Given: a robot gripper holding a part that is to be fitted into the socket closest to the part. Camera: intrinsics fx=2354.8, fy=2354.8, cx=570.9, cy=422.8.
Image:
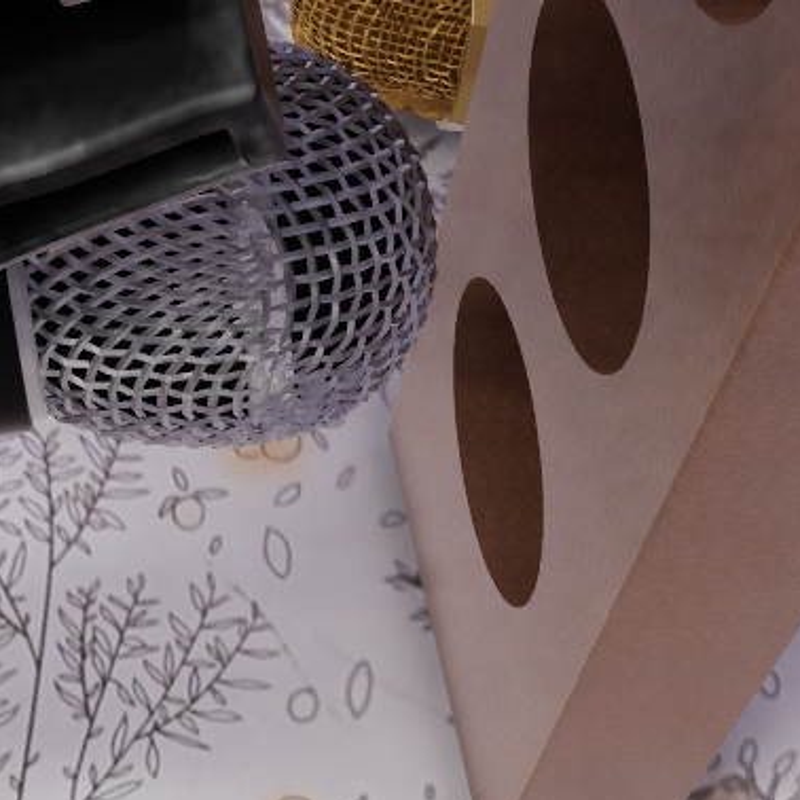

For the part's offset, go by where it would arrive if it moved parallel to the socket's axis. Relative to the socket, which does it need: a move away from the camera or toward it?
away
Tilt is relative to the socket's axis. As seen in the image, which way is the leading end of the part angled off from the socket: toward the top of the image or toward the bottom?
top
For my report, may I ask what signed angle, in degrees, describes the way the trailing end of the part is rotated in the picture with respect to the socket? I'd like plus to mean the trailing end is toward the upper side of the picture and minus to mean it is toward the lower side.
-2°
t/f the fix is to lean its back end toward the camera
true
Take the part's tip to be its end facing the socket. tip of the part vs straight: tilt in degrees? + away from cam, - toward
-4°
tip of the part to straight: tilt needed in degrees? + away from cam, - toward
+4°
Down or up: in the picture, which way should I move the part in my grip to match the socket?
up
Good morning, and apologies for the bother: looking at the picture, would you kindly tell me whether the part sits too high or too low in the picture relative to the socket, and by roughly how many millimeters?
Too low, by 3 mm
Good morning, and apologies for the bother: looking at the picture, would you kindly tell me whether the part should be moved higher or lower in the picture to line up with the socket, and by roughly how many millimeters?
Higher, by 3 mm
